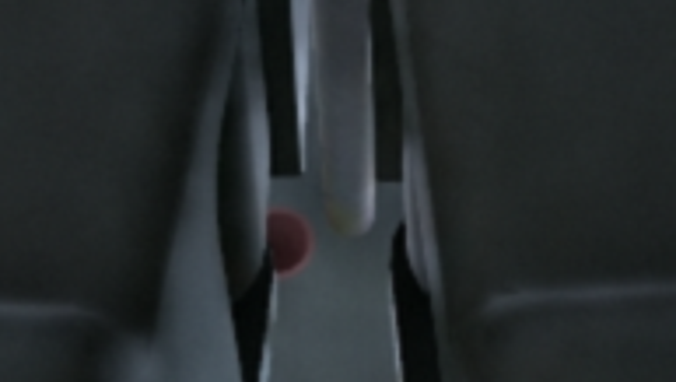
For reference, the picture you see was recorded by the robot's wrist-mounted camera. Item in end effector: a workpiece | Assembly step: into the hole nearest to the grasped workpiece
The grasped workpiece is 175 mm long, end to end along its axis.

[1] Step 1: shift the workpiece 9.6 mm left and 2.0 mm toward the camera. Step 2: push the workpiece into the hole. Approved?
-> Yes. It's already straight, so go ahead.
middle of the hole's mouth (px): (276, 242)
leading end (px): (350, 217)
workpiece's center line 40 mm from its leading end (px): (342, 28)
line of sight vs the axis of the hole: 25.9°
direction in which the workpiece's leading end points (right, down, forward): [0.01, 0.56, 0.83]
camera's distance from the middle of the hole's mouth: 15.2 cm
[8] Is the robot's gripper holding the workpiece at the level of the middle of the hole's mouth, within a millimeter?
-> yes
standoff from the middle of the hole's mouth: 0.5 mm
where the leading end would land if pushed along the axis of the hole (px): (350, 219)
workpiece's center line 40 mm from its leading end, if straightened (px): (341, 33)
